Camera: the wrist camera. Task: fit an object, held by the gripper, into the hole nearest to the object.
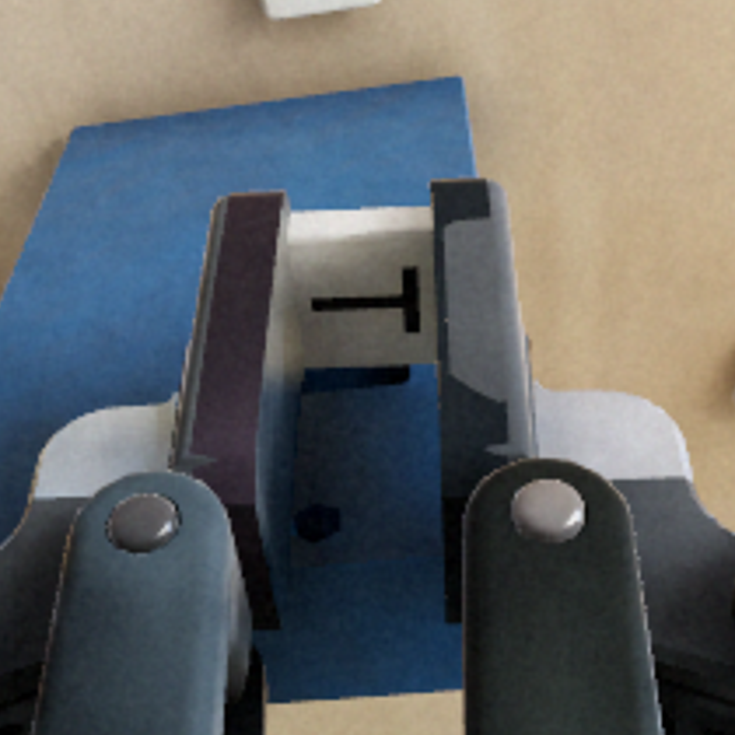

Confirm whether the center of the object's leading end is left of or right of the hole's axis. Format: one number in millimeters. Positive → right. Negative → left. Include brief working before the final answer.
Leading end at [370, 357], hole at [323, 376]
Gap along the axis ≈ 4.5 mm
Pushed straight in, it lands at [375, 388]
Its miss has a component of 49.3 px right
Scale that way ≈ 8.71 px/mm
Offset = 49.3 / 8.71 = 5.7 mm
Answer: 5.7

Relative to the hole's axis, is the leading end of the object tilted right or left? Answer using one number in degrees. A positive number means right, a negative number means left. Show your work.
Leading end at [370, 357]
10 mm back along its center line: [364, 288]
If it were straight, that would be at [357, 283]
The difference has a component of 6.4 px right
At about 9.45 px/mm, that's 6.4 / 9.45 = 0.7 mm
Its rear end leans asin(0.7 / 10) = 4° that way, so its leading end points left
Answer: -4

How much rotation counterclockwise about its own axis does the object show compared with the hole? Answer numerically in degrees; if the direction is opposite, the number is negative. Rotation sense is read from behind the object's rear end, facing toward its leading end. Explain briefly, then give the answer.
Across its leading end, its midline runs from [286, 360] to [454, 354]
Matched to the hole, that would run from [286, 361] to [454, 353]
So it's rolled about 1° clockwise
Answer: -1

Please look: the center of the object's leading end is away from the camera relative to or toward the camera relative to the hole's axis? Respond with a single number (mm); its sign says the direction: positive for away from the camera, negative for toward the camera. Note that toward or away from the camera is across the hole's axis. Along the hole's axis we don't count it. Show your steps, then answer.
Leading end at [370, 357], hole at [323, 376]
Gap along the axis ≈ 4.5 mm
Pushed straight in, it lands at [375, 388]
Its miss has a component of 20.9 px toward the camera
Scale that way ≈ 5.43 px/mm
Offset = 20.9 / 5.43 = 3.8 mm
Answer: -3.8

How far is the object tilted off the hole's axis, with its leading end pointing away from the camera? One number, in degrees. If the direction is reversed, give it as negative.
6

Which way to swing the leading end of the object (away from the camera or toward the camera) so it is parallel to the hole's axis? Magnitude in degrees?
toward, 6 deg

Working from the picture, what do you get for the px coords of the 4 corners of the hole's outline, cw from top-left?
[239, 370], [409, 352], [411, 383], [235, 401]

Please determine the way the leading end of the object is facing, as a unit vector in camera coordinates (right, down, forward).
[0.08, 0.73, 0.68]

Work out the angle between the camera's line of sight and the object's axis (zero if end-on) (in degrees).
47 deg

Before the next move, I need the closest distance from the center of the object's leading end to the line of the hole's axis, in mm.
6.8 mm
